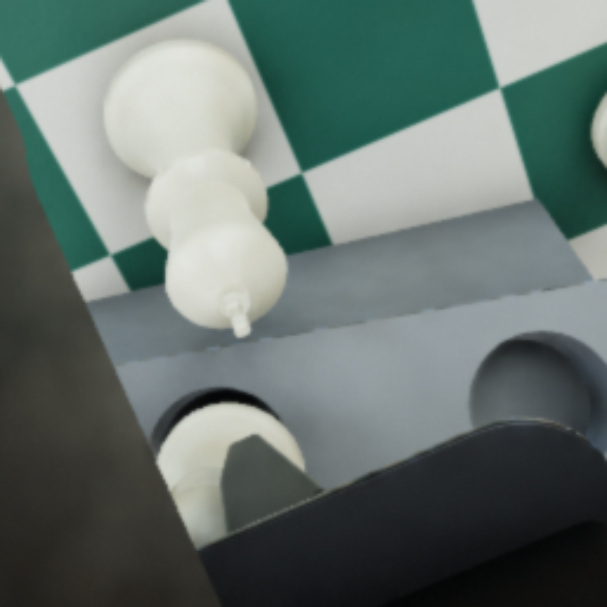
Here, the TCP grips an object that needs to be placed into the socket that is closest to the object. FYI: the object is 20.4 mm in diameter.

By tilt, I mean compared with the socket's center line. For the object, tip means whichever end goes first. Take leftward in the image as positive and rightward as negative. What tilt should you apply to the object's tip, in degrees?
3.4°

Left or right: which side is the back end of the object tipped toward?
Left

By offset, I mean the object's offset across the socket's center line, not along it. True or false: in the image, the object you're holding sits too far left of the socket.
False

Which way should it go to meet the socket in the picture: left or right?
Left

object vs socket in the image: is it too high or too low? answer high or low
low

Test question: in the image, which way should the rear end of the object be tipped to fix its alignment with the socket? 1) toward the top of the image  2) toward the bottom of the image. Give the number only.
1

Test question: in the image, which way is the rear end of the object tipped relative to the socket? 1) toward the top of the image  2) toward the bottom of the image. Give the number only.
2

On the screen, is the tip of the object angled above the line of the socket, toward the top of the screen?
Yes
